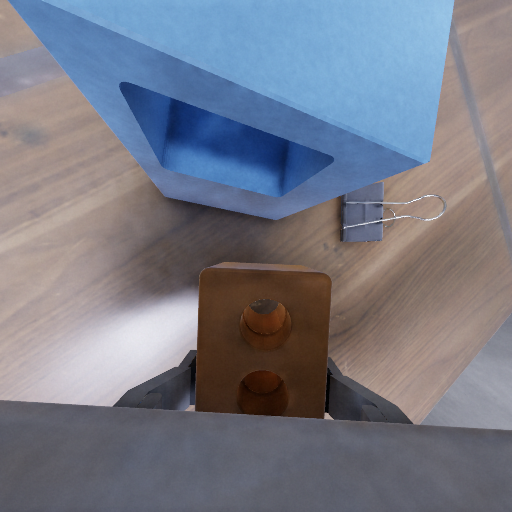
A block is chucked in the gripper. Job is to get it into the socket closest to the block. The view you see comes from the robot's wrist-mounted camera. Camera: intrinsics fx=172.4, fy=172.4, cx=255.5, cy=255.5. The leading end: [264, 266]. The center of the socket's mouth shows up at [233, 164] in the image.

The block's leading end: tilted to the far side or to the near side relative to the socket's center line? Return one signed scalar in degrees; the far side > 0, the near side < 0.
-1

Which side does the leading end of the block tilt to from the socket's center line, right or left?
left

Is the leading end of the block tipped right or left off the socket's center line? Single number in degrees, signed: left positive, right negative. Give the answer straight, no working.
6

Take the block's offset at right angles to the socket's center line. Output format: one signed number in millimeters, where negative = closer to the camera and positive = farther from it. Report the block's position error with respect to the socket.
21

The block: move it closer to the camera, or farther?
Closer

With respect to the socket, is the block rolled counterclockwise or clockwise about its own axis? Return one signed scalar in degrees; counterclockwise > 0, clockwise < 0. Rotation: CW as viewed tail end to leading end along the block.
17

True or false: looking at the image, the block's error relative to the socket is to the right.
True
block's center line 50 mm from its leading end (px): [259, 362]
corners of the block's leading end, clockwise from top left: [200, 267], [221, 261], [305, 265], [332, 273]
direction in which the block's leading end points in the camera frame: [0.04, -1.00, -0.03]
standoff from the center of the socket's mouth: 3.7 cm
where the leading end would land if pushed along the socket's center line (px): [274, 192]
